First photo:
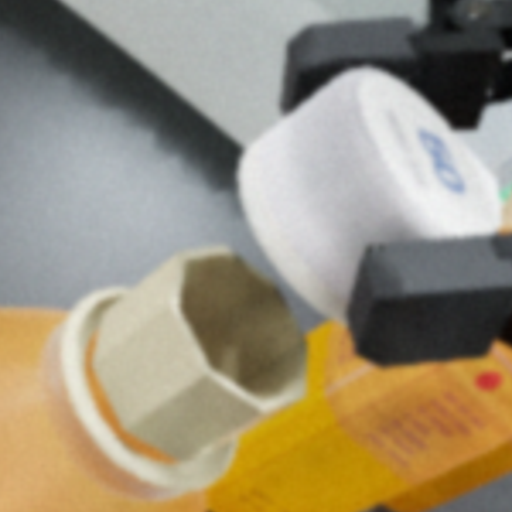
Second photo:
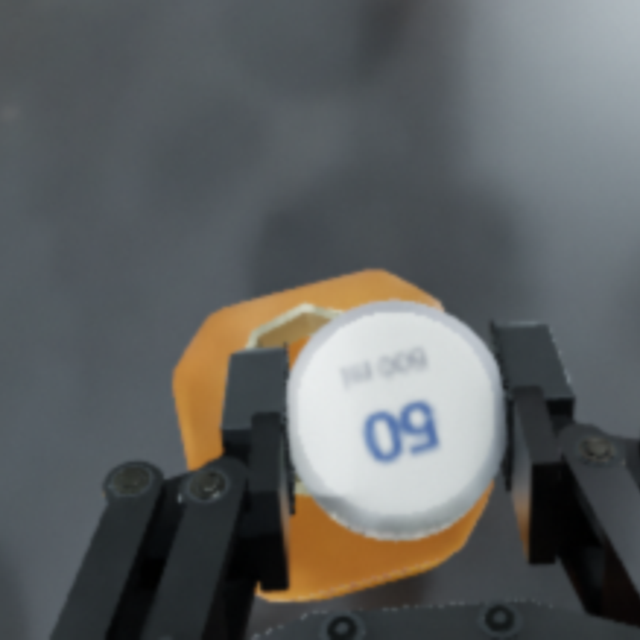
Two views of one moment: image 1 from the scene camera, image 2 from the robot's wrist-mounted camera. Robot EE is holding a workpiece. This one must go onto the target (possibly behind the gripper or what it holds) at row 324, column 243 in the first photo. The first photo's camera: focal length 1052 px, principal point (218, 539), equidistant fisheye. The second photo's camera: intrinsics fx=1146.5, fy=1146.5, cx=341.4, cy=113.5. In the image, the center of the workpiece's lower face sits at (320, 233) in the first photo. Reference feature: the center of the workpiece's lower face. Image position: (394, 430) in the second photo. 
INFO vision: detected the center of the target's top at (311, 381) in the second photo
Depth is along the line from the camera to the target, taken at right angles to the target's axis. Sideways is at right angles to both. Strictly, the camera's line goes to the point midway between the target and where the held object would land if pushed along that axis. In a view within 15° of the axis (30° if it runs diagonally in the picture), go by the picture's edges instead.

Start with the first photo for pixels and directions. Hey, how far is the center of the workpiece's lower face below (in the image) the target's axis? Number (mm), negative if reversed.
-4.4
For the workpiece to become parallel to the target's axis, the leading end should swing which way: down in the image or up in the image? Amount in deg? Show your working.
Leading end at (320, 233)
20 mm back along its center line: (426, 159)
If it were straight, that would be at (427, 160)
The difference has a component of 1.5 px up in the image
At about 7.42 px/mm, that's 1.5 / 7.42 = 0.2 mm
Its rear end leans asin(0.2 / 20) = 1° that way, so its leading end points down in the image
So: Up, 1 deg
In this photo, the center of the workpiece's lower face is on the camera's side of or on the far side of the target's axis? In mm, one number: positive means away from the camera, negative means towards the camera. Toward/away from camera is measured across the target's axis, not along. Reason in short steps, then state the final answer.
Leading end at (320, 233), target at (243, 324)
Gap along the axis ≈ 9.4 mm
Pushed straight on, it lands at (275, 265)
Its miss has a component of 60.7 px away from the camera
Scale that way ≈ 3.79 px/mm
Offset = 60.7 / 3.79 = 16.0 mm
So: 16.0
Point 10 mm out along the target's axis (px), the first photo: (295, 289)
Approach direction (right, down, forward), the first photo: [-0.66, 0.34, 0.67]
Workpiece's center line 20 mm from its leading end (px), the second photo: (395, 410)
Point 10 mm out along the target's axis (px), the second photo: (307, 370)
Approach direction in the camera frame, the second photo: [0.04, 0.39, 0.92]
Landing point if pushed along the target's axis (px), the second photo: (394, 437)
